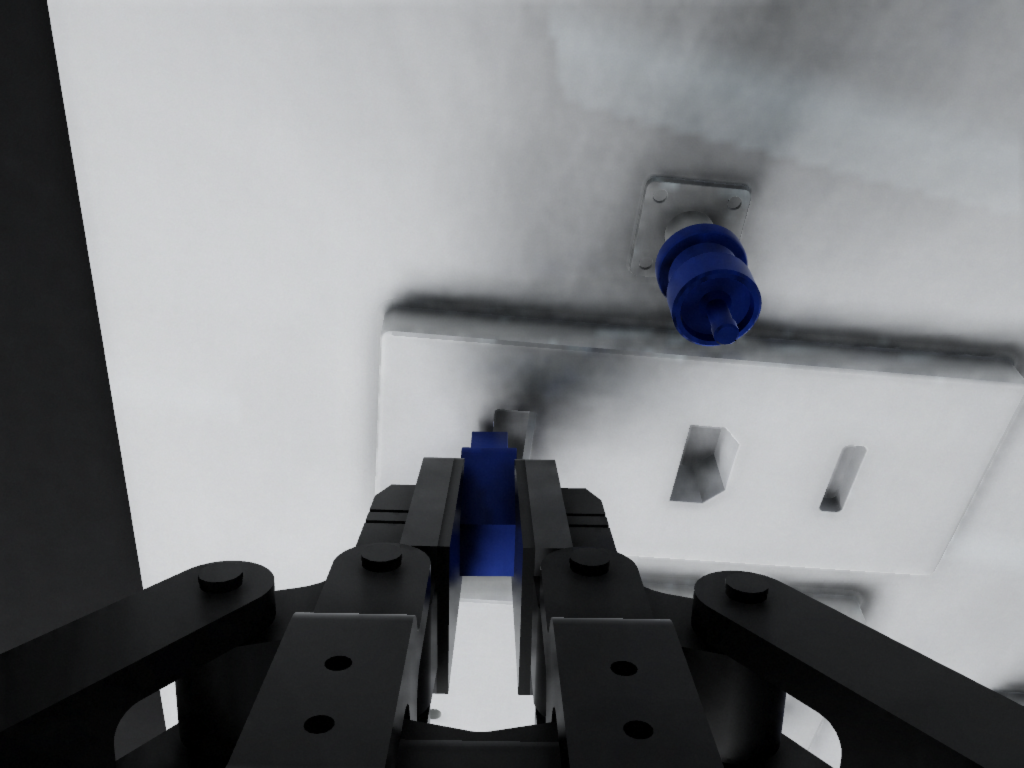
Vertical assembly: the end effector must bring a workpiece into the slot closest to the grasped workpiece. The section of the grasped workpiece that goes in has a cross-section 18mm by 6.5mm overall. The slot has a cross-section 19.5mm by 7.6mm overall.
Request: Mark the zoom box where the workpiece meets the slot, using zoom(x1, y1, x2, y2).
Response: zoom(340, 330, 660, 650)
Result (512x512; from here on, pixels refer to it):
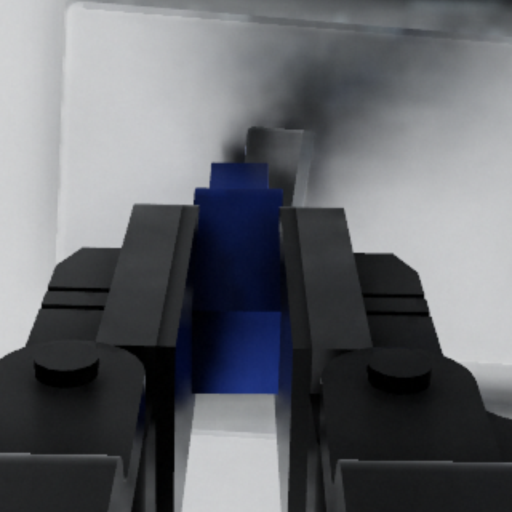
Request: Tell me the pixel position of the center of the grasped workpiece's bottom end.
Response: [239, 233]
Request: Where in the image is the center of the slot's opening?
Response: [272, 196]
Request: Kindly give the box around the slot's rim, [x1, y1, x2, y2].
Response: [232, 126, 315, 261]
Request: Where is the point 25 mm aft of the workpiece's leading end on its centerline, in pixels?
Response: [235, 347]
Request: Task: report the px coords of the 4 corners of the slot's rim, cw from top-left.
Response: [248, 126], [315, 132], [294, 261], [232, 256]
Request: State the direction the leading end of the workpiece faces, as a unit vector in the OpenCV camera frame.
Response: [-0.01, -0.36, 0.93]
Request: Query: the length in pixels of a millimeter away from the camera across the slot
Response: 6.6
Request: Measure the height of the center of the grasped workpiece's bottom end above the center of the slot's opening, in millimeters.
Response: 4 mm
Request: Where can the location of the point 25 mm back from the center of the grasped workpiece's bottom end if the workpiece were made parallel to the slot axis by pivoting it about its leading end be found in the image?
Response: [238, 394]
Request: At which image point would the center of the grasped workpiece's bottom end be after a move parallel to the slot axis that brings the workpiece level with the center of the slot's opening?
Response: [239, 212]
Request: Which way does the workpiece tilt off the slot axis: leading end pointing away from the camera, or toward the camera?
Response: Away
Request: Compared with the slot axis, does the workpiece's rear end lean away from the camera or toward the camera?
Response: Toward
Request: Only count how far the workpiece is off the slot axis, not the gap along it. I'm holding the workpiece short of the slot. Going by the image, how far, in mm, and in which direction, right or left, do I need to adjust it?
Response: 4 mm, right
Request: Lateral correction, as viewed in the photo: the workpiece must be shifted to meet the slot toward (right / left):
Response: Right
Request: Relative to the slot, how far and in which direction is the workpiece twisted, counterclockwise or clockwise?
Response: It's twisted 5° counterclockwise.
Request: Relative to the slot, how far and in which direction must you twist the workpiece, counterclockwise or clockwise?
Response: Twist it 5° clockwise.
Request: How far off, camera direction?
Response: 2 mm too far from the camera.
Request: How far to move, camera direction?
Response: 2 mm toward the camera.
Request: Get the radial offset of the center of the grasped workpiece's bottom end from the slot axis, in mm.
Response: 5 mm
